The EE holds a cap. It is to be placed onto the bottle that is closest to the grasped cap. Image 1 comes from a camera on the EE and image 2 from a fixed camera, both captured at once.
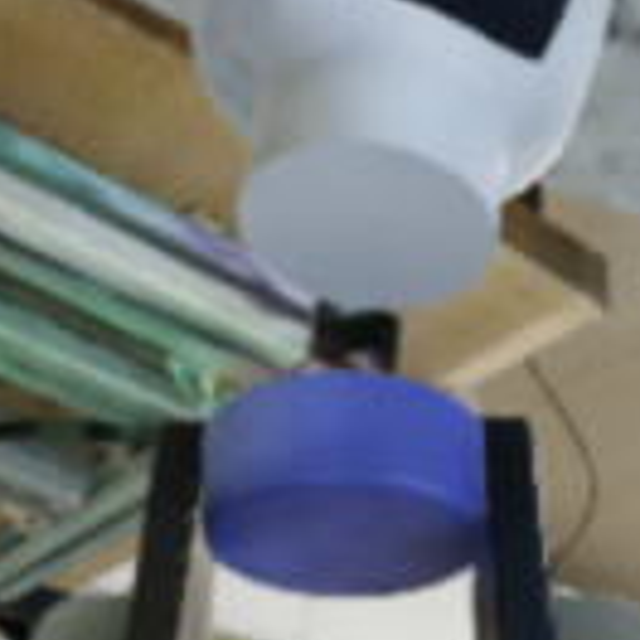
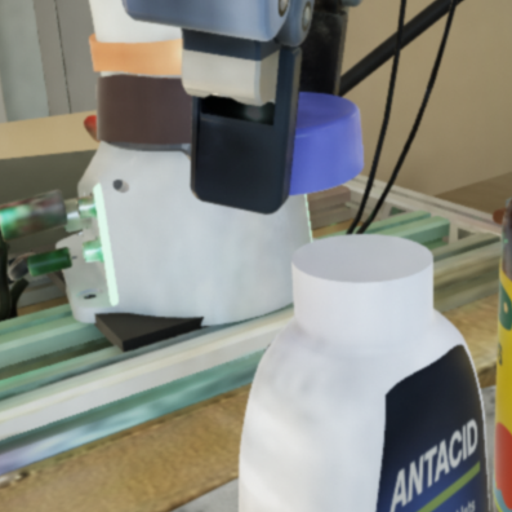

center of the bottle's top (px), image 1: (365,234)
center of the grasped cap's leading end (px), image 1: (345,447)
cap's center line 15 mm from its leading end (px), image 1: (344,547)
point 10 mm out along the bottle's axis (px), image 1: (357,295)
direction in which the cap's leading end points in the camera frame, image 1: [0.02, -0.82, 0.57]
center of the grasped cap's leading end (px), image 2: (284,168)
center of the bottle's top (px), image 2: (361,255)
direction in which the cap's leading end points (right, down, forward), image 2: [0.06, 0.92, 0.39]
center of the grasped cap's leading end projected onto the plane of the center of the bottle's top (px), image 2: (289,250)
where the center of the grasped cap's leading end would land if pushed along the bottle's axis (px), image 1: (363,316)
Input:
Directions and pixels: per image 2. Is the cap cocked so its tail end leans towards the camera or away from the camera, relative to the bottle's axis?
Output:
towards
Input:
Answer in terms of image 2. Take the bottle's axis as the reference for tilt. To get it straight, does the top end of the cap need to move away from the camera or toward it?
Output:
Away
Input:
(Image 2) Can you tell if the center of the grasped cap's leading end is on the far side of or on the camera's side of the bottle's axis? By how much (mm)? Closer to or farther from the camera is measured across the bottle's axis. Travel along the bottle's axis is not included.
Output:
far side, 6.1 mm
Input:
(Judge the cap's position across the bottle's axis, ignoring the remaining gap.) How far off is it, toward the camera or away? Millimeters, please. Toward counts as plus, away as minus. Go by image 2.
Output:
-6.1 mm
